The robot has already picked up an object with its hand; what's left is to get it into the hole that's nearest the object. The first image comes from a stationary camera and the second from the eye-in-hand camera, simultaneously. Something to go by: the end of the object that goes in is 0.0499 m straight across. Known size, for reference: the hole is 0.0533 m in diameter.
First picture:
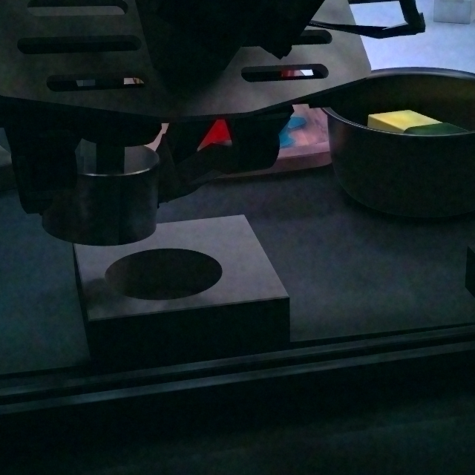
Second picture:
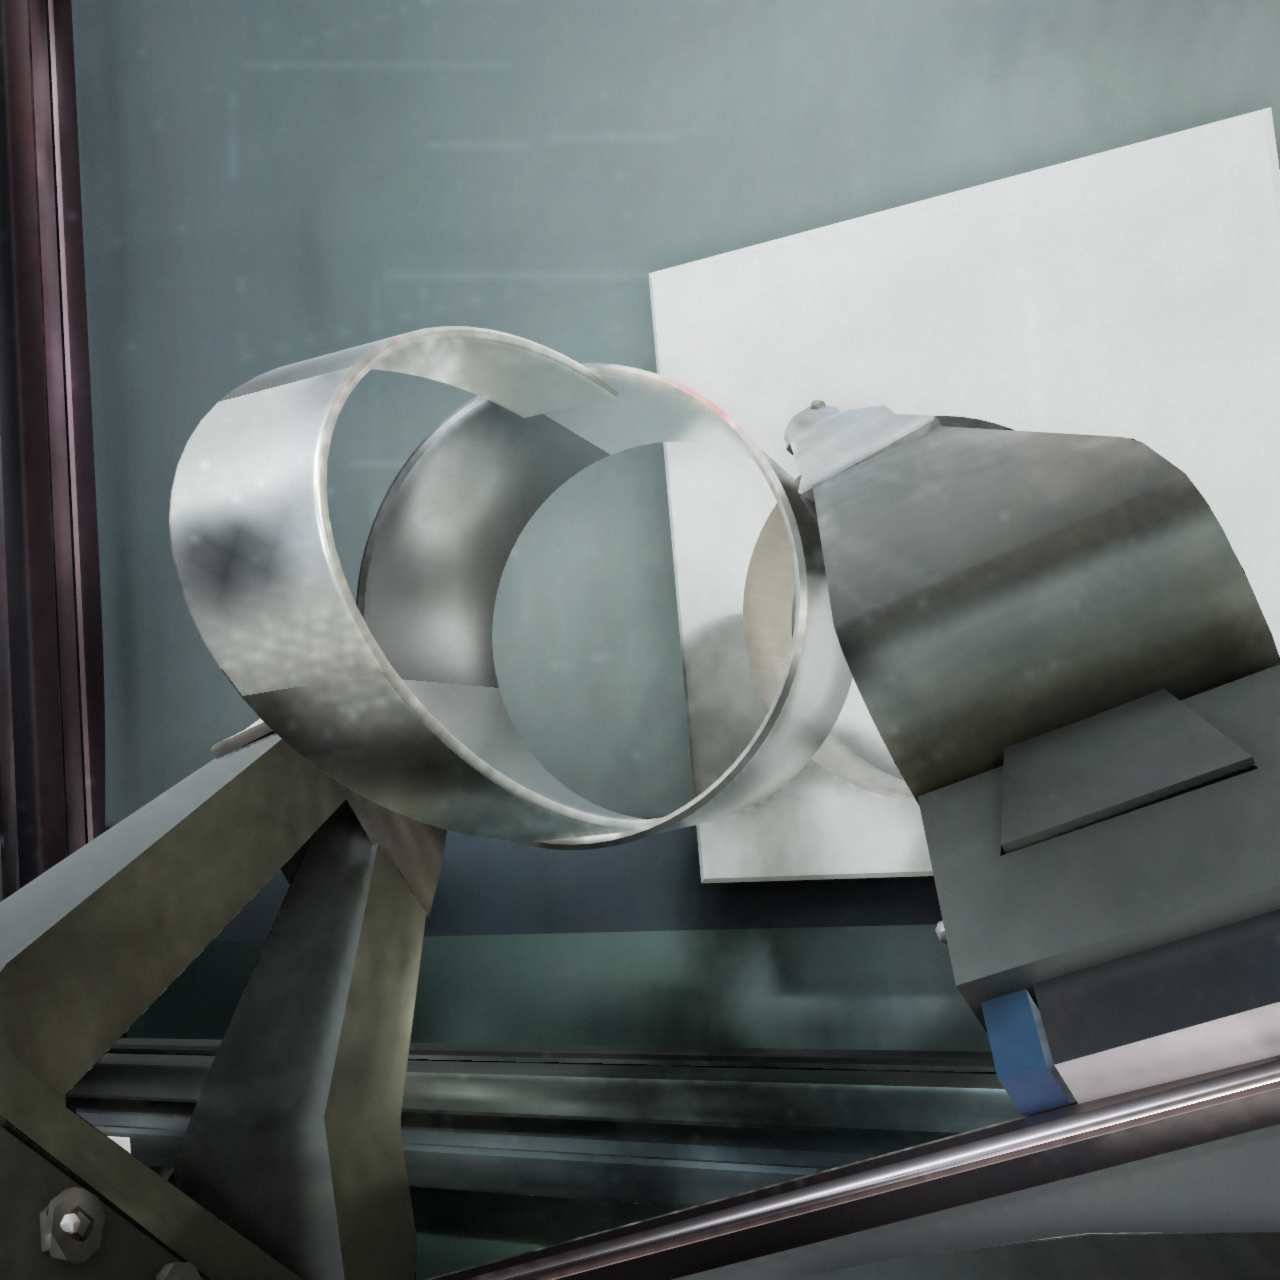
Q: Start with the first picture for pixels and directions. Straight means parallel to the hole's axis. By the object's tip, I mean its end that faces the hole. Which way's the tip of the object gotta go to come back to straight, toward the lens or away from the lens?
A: Away
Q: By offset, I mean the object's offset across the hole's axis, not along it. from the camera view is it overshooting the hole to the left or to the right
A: to the left
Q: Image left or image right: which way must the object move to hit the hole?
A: Image right
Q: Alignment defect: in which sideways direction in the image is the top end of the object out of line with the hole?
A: Right
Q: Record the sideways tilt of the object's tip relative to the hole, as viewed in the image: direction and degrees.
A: Left, 6°
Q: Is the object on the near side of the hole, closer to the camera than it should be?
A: Yes
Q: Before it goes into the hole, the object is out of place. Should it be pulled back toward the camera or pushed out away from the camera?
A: Pushed out
